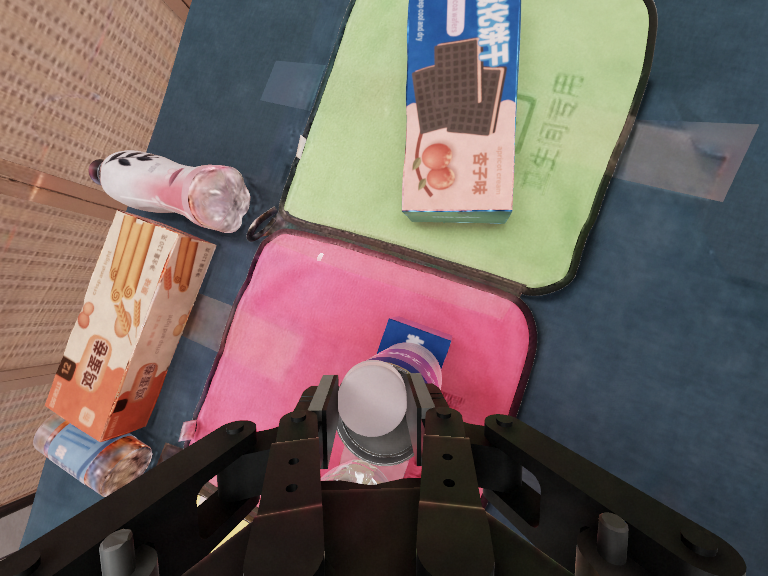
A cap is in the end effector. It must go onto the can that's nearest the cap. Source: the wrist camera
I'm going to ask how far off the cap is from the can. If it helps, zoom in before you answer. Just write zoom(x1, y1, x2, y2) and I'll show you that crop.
zoom(210, 270, 470, 530)
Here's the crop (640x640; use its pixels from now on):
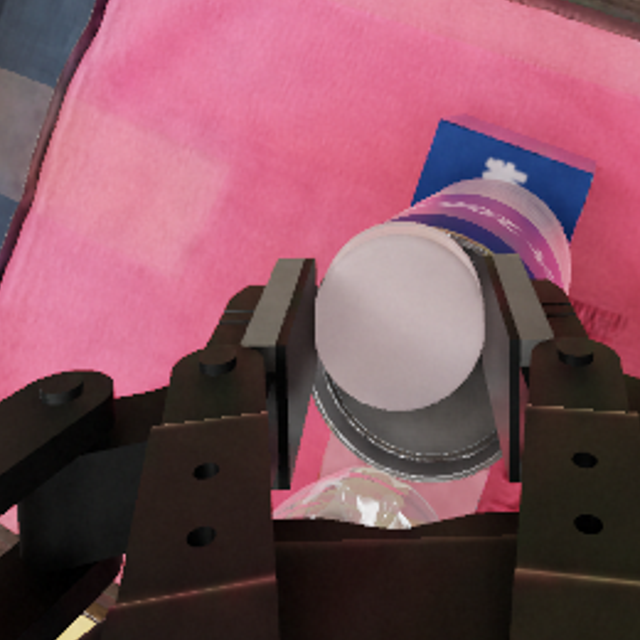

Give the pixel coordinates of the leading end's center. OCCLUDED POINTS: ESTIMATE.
[401, 302]

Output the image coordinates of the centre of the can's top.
[421, 350]

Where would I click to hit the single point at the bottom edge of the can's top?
[421, 458]

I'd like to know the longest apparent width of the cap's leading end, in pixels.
163

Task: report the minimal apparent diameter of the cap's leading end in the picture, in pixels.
160

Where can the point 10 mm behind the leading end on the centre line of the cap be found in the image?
[400, 316]

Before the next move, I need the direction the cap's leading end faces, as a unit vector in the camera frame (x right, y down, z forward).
[-0.01, 0.05, 1.00]

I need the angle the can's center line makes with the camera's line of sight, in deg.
21

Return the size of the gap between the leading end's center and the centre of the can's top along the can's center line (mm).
6.7

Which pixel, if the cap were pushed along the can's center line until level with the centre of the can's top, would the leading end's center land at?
[409, 294]

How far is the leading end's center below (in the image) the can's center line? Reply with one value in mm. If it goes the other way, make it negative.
-11.3

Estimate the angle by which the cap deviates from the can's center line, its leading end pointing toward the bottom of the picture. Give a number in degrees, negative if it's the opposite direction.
-1

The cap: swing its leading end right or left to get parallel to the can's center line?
right

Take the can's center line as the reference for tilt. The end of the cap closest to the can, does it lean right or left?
It leans left.

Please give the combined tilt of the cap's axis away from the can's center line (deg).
13
